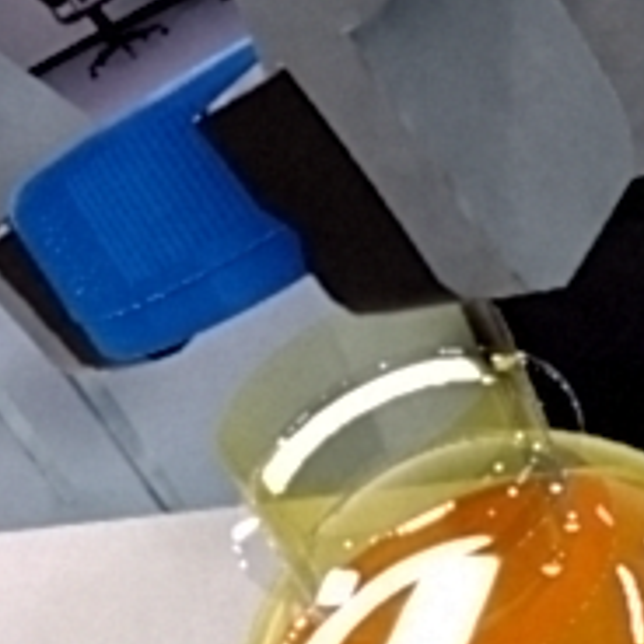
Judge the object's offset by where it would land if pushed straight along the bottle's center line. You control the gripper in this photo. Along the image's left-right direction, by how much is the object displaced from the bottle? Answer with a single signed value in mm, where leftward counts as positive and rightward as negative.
+2 mm
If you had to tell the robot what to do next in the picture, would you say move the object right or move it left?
I'd say move it right.
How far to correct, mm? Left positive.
-2 mm
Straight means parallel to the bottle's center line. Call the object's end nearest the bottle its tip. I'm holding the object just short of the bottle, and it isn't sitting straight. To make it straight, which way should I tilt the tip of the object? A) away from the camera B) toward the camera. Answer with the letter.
A
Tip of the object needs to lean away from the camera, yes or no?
Yes
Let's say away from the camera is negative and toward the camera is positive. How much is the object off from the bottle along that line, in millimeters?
-2 mm
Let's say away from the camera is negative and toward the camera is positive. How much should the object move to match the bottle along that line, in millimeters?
+2 mm
